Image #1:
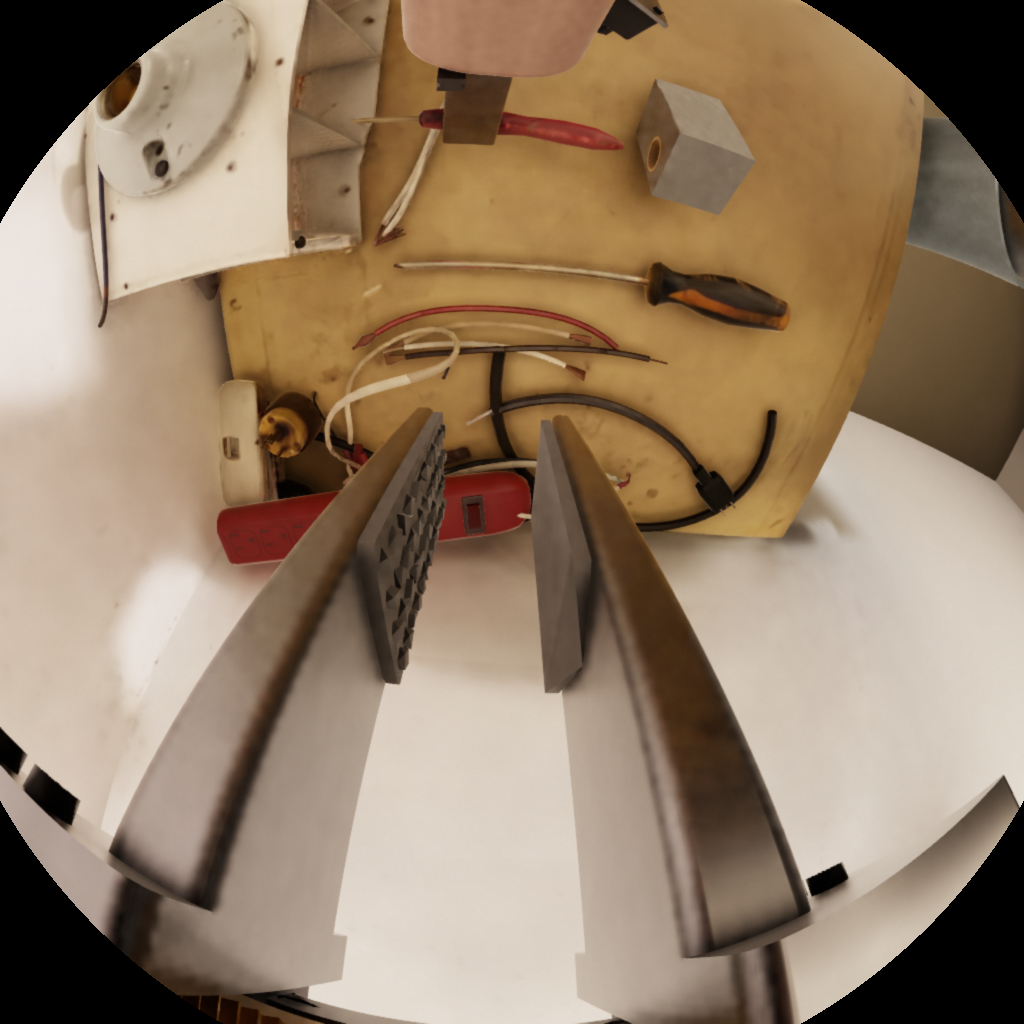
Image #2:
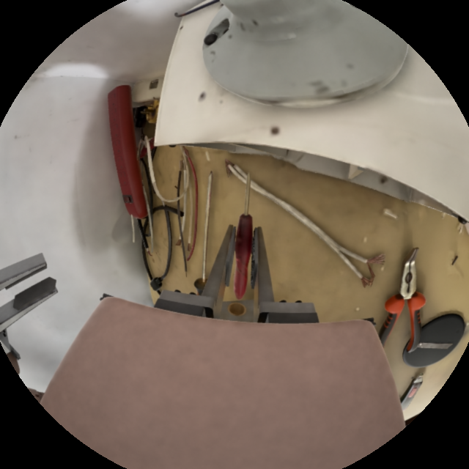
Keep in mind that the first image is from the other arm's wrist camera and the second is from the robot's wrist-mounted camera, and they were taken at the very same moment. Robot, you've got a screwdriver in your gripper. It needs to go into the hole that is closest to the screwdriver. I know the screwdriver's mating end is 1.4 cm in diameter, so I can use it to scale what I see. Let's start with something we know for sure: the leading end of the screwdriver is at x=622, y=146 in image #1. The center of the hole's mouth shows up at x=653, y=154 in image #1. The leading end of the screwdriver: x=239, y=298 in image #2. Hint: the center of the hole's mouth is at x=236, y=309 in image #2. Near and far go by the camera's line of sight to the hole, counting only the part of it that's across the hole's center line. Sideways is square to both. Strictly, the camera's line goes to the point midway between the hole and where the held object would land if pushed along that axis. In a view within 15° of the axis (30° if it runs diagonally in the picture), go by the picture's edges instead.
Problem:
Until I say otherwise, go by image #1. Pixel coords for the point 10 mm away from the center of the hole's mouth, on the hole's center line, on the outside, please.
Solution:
x=636, y=149

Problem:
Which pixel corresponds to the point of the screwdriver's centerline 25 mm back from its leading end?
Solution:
x=579, y=135

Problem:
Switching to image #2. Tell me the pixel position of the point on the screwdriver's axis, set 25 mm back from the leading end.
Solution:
x=240, y=285

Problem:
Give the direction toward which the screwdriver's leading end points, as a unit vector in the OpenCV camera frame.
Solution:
[-0.03, 0.85, 0.53]

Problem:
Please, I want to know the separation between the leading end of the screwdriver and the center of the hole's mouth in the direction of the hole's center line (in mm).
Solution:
18

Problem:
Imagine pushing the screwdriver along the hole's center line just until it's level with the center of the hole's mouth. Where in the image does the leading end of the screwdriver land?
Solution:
x=237, y=309

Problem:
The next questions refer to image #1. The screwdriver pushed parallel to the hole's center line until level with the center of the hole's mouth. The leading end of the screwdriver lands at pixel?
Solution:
x=653, y=153

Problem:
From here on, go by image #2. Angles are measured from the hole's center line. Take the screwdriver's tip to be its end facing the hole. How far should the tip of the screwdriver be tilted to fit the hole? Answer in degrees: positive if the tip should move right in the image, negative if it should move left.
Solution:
-4°

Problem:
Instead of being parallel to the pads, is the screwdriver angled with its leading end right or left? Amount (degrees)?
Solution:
0 degrees

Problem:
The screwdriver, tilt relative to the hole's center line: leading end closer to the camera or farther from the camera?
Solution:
Farther

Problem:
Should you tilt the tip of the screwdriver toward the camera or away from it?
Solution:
toward
